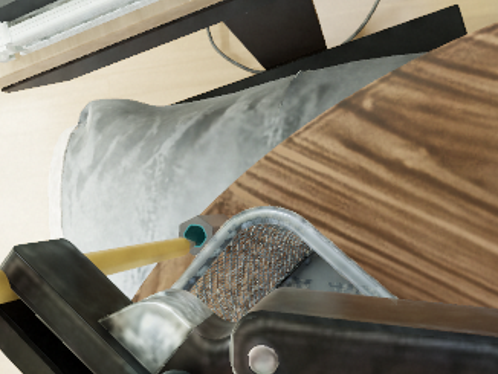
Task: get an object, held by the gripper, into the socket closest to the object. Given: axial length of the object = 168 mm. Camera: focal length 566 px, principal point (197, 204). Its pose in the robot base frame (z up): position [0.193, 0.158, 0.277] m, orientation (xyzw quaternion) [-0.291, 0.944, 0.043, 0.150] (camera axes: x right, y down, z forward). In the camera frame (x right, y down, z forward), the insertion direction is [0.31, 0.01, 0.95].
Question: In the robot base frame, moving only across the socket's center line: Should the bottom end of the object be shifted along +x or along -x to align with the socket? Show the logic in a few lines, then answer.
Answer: Move down in the image ≈ -3.3 mm, along [-0.70, 0.72, 0.00]
Move farther from the camera ≈ 2.0 mm, along [0.72, 0.70, 0.00]
x: -3.3 × -0.7 + 2.0 × 0.72 = 3.7 mm
Final answer: +x
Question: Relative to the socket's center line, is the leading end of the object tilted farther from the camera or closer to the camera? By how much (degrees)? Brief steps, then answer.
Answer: If it were straight, the object would be seen about 18° from end-on
It's seen about 19° from end-on
Its tail end leans 19 - 18 = 1° farther from the camera, so its leading end points closer to the camera
Final answer: 1° closer
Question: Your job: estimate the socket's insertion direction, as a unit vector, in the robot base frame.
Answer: [0.00, 0.00, -1.00]
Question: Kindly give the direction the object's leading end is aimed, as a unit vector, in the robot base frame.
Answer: [0.00, -0.01, -1.00]
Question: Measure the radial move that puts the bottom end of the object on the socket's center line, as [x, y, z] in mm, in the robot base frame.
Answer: [3.7, -1.0, 0.0]
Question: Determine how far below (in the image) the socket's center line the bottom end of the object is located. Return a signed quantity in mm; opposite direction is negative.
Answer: 3.3
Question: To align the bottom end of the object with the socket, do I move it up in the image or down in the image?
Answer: Up
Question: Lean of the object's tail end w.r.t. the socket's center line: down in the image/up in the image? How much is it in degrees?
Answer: 0°
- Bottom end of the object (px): (195, 243)
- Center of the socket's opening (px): (195, 235)
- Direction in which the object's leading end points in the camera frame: [0.31, 0.00, 0.95]
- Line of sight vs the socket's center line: 18°
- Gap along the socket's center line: 7.2 mm
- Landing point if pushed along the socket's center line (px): (200, 242)
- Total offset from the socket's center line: 3.9 mm
